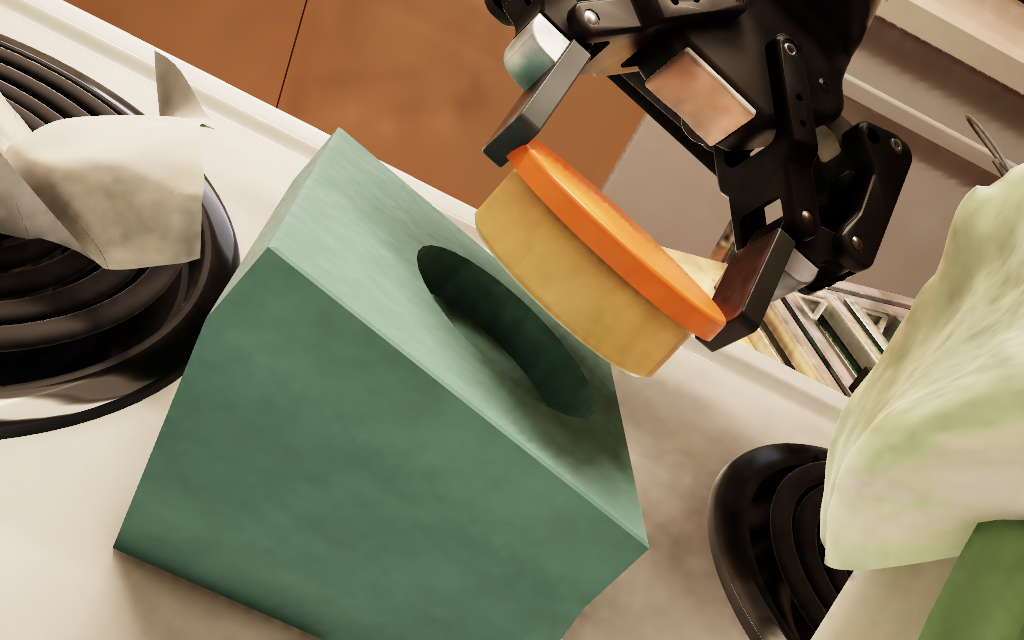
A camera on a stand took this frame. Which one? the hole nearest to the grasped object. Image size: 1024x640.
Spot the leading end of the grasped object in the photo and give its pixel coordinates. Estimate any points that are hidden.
[560, 297]
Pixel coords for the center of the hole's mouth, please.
[508, 329]
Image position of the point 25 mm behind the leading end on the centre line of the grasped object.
[620, 233]
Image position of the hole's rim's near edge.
[481, 355]
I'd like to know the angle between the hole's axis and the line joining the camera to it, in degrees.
74 degrees
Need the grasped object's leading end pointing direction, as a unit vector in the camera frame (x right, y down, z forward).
[-0.66, 0.72, 0.20]
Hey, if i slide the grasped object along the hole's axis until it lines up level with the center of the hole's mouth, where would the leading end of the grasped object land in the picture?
[513, 346]
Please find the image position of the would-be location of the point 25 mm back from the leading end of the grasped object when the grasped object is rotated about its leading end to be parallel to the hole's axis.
[621, 235]
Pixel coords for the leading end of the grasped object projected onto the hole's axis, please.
[554, 281]
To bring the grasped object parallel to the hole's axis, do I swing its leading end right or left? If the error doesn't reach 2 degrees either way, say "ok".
ok
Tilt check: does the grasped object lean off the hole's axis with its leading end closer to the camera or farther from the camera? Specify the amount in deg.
Closer, 4 degrees
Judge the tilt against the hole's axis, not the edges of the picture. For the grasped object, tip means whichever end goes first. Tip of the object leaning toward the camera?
Yes
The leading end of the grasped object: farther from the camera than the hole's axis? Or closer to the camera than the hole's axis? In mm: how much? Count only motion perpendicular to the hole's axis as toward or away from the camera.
Closer, 9.0 mm
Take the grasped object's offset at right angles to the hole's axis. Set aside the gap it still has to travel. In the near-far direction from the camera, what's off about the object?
It's too near the camera.
